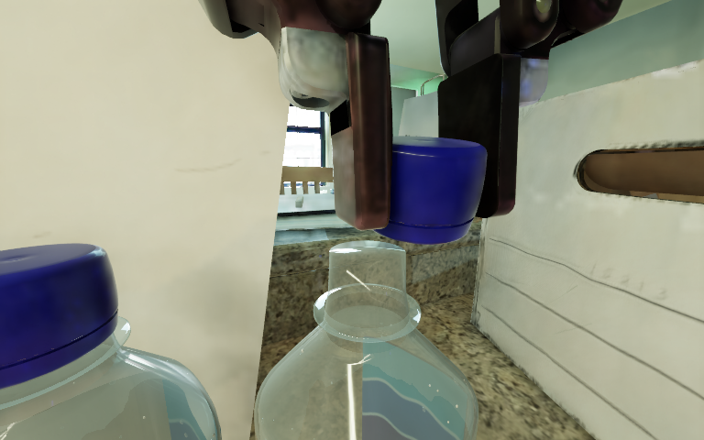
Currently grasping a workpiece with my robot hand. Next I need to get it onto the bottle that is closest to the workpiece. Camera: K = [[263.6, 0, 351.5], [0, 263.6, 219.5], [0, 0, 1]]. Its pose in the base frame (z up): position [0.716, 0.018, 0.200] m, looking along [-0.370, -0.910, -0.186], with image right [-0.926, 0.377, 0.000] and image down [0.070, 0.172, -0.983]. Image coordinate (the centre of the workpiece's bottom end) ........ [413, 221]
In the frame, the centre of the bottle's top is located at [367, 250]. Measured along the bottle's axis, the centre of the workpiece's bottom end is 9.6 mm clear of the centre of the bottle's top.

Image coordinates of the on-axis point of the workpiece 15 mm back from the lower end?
[420, 168]
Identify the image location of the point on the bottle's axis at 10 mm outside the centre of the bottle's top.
[367, 217]
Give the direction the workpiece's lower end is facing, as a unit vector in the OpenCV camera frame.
[-0.03, 0.92, 0.38]
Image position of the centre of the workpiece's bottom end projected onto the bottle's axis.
[367, 218]
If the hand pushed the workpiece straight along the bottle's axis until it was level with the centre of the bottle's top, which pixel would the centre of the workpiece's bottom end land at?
[412, 254]
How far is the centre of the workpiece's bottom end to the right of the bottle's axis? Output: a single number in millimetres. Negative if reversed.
13.0
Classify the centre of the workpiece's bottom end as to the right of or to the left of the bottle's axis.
Right
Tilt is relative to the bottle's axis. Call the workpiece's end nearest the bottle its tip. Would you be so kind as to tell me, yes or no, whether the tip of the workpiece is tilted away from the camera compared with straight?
Yes
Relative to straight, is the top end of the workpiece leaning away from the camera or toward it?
It leans 11 degrees toward the camera.
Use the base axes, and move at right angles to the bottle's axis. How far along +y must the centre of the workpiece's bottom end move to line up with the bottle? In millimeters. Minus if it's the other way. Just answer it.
-8.7
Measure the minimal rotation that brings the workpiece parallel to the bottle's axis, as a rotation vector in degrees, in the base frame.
[12, -3, 0]
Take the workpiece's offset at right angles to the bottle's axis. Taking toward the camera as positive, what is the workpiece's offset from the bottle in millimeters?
2.4 mm
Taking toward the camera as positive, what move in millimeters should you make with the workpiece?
-2.4 mm
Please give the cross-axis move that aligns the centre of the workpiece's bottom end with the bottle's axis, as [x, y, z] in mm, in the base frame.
[10.0, -8.7, 0.0]
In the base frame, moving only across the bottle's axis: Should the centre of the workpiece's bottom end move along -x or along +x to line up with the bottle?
+x
